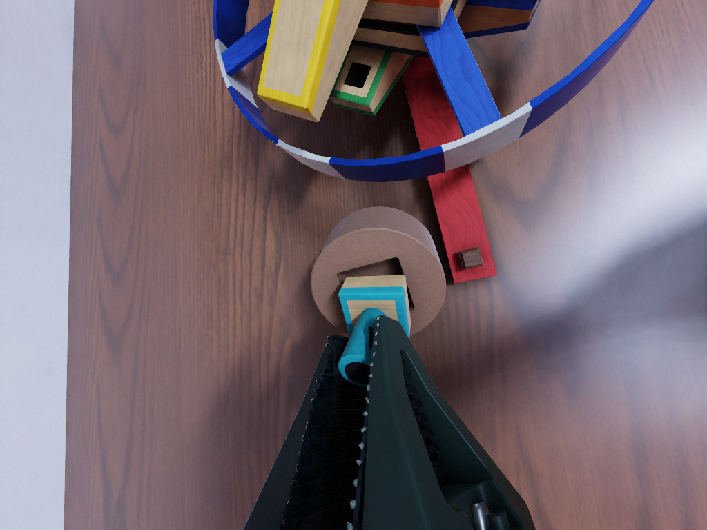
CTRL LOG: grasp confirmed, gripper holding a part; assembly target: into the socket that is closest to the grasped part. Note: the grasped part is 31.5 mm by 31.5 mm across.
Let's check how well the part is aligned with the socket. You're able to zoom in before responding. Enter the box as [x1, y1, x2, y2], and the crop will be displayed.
[300, 220, 470, 390]
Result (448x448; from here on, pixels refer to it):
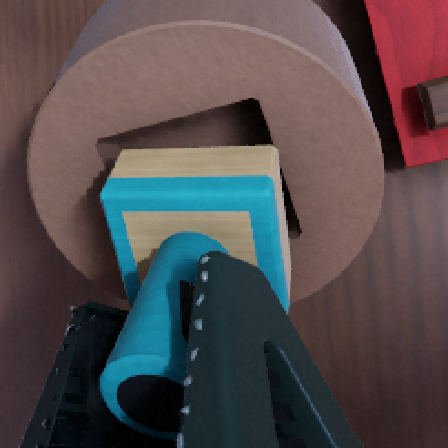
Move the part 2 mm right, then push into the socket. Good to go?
No. That move goes the wrong way. Tilt the part's back end 6.5° right and 3.6° towards the camera, pivoting on its leading end. Turn it 9.7° counterclockwise, as seen from its back end. Move the part 2 mm left. Then slide it straight in.
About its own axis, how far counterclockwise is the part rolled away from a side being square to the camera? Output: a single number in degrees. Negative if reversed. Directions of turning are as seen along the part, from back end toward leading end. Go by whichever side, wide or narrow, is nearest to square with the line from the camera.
+19.6
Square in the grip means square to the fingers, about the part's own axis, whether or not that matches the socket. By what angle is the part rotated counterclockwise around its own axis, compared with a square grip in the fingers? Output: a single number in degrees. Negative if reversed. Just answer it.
-26.7
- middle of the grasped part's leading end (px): (207, 208)
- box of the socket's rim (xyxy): [92, 96, 303, 268]
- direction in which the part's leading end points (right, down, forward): [0.24, -0.52, 0.82]
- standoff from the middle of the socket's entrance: 5 mm
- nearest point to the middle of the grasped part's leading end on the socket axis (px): (198, 204)
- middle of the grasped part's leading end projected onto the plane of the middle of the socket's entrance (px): (208, 193)
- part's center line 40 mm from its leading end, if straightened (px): (196, 359)
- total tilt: 7.4°
